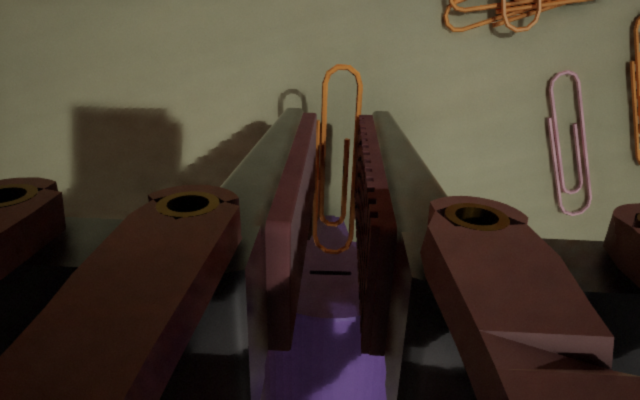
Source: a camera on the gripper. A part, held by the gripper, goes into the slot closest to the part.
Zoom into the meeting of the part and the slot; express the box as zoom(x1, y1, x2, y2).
zoom(240, 60, 470, 290)
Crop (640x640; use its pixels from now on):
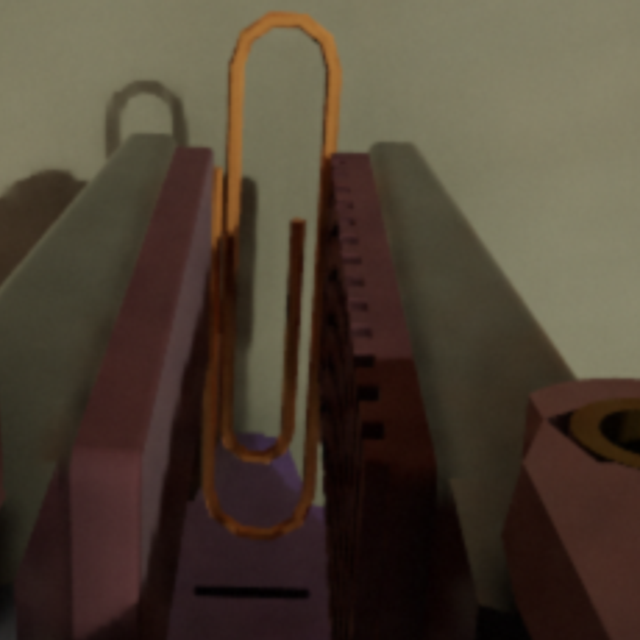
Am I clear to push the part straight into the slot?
No. Twist the part 6.3 deg counterclockwise, as seen from its tail end. Then guide it straight in.
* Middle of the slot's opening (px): [251, 592]
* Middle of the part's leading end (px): [255, 538]
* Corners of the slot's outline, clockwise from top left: [191, 585], [310, 588], [311, 599], [190, 596]
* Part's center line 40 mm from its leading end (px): [274, 104]
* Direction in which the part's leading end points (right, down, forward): [-0.03, 0.91, 0.41]
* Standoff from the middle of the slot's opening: 5.6 mm
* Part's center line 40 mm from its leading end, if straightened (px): [268, 101]
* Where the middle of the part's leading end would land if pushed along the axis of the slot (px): [254, 591]
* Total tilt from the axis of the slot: 1.7 deg
